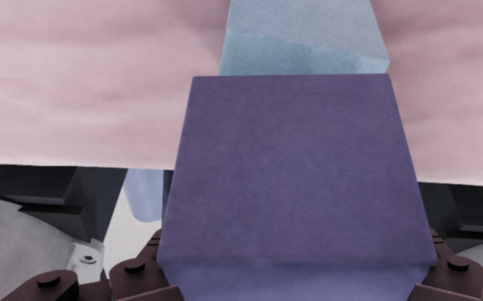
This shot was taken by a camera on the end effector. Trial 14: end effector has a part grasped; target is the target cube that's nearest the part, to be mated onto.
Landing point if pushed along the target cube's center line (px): (290, 107)
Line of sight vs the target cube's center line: 41°
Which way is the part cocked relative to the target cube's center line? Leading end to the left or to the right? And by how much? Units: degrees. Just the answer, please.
Right, 1°
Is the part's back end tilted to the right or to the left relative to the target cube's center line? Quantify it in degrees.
Left, 1°
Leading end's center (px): (291, 137)
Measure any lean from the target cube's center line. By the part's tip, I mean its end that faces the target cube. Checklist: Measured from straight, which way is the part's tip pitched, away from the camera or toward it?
The tip is pitched 4° toward the camera.
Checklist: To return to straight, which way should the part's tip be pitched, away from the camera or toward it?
The tip should be pitched 4° away from the camera.
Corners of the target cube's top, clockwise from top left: (225, 28), (392, 61), (339, 166), (205, 146)
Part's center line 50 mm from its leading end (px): (293, 249)
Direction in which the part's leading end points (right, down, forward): [0.00, -0.73, 0.69]
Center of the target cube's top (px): (290, 108)
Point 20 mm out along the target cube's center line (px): (292, 139)
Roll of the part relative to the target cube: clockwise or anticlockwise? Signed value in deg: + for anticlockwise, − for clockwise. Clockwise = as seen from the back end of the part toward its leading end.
+15
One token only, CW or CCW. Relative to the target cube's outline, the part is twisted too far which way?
CCW
